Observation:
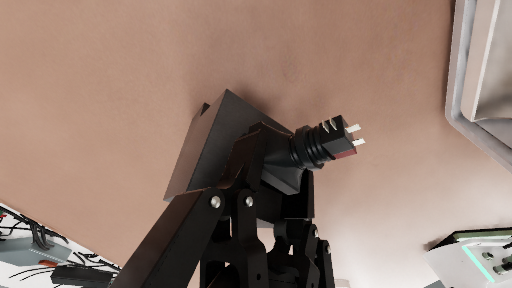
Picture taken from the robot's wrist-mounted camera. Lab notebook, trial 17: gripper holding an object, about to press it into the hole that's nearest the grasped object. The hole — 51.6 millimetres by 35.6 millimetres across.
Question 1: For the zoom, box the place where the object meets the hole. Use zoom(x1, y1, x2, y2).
zoom(130, 28, 390, 288)
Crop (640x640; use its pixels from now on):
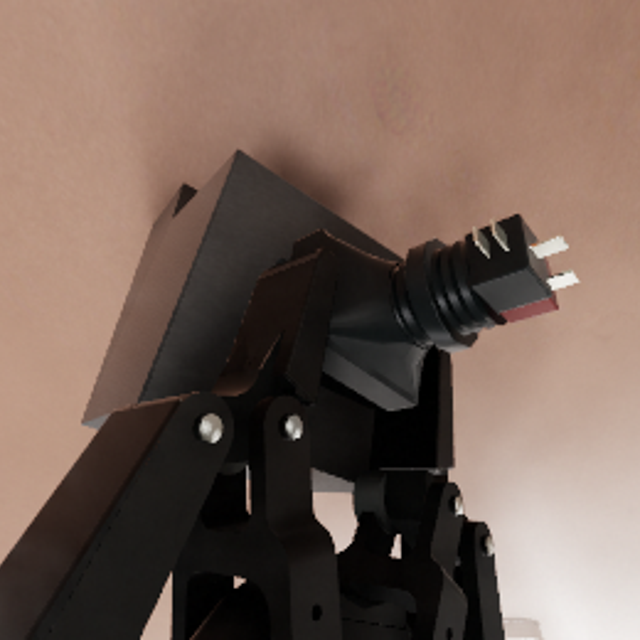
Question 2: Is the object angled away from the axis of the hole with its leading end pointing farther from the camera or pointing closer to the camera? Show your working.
Leading end at [341, 329]
50 mm back along its center line: [505, 273]
If it were straight, that would be at [484, 277]
The difference has a component of 27.2 px farther from the camera
At about 2.29 px/mm, that's 27.2 / 2.29 = 11.9 mm
Its tail end leans asin(11.9 / 50) = 14° that way, so its leading end points closer to the camera
So: closer
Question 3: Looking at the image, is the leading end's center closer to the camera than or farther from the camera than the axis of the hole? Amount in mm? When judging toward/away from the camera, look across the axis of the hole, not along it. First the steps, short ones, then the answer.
Leading end at [341, 329], hole at [327, 334]
Gap along the axis ≈ 17.6 mm
Pushed straight in, it lands at [307, 341]
Its miss has a component of 21.0 px closer to the camera
Scale that way ≈ 2.34 px/mm
Offset = 21.0 / 2.34 = 9.0 mm
So: closer, 9.0 mm
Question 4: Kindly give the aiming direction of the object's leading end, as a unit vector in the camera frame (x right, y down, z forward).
[-0.75, 0.32, 0.58]
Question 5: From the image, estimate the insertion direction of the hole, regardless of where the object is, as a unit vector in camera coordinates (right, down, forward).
[-0.58, 0.30, 0.76]
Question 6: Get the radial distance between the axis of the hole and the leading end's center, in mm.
9.0 mm
